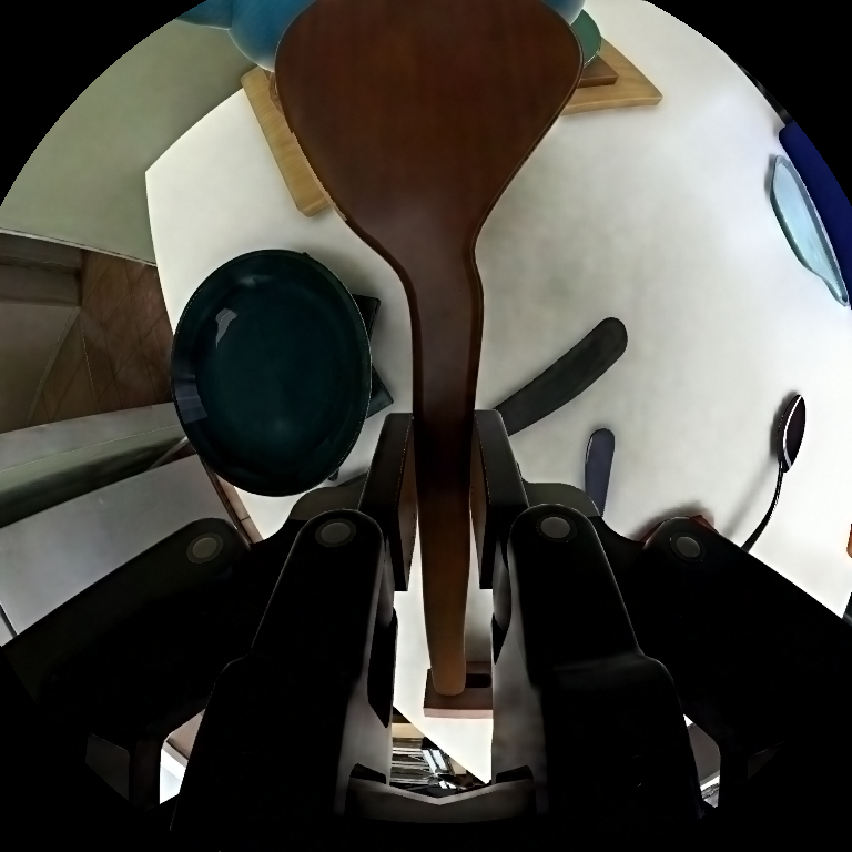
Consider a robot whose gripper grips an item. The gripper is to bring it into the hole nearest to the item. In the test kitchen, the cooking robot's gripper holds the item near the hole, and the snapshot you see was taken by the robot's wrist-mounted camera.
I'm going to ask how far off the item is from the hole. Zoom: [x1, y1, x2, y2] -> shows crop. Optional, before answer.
[380, 610, 510, 740]
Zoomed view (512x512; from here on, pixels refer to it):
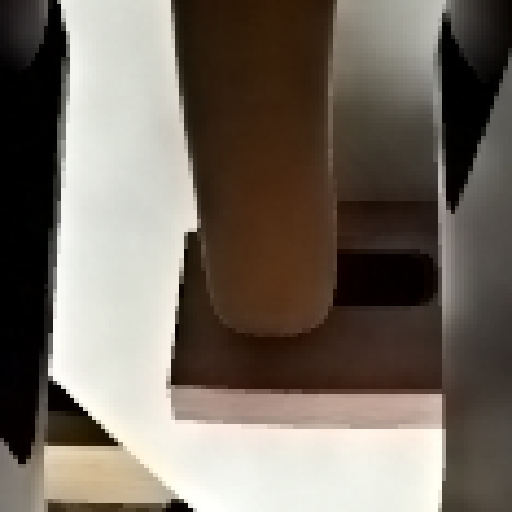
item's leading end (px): (271, 322)
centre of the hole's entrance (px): (359, 278)
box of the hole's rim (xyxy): [294, 254, 425, 303]
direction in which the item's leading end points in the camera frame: [0.05, 0.90, 0.43]
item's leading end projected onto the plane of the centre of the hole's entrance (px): (271, 323)
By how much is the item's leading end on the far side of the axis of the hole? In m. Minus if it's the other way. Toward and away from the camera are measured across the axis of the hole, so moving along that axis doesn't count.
-0.010
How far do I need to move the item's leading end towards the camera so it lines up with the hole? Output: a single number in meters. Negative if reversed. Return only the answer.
-0.010
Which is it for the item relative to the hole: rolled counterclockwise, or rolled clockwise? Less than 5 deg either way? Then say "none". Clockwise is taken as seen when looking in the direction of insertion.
none
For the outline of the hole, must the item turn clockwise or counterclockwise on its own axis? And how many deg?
clockwise, 2.6 deg
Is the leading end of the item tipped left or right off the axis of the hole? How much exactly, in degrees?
right, 0.4 deg
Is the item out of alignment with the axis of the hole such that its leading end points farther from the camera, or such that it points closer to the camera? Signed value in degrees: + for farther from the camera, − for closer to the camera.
0.4
